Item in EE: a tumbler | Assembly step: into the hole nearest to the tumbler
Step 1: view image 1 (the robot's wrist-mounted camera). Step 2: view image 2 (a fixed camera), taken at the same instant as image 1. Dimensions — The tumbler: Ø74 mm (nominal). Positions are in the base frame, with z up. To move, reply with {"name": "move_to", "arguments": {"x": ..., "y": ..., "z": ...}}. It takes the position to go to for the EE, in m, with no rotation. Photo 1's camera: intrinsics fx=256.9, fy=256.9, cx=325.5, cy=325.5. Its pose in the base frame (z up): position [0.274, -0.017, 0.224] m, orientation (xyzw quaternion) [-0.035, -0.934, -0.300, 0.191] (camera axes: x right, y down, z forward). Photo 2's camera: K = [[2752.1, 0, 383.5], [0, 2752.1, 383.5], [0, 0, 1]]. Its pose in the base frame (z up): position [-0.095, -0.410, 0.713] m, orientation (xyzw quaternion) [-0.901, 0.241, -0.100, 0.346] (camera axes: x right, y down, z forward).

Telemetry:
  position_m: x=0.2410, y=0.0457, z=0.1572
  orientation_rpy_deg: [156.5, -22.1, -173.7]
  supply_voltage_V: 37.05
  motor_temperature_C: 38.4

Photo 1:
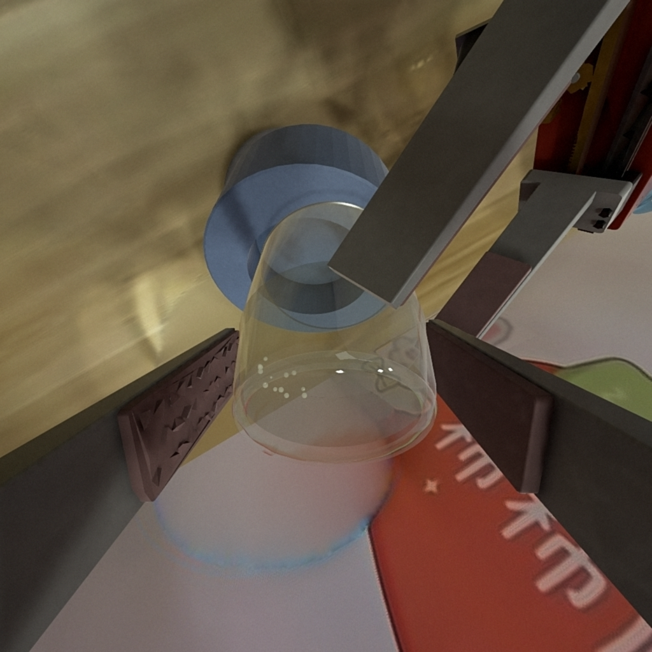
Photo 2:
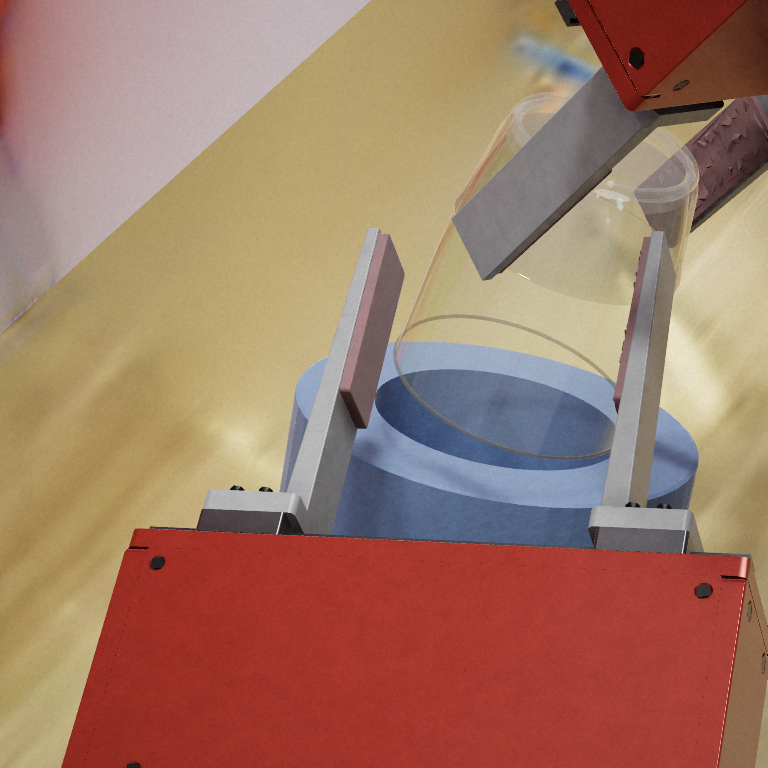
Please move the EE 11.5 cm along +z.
{"name": "move_to", "arguments": {"x": 0.2410, "y": 0.0457, "z": 0.2722}}
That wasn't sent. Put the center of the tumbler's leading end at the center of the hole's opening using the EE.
{"name": "move_to", "arguments": {"x": 0.2436, "y": 0.0557, "z": 0.1319}}
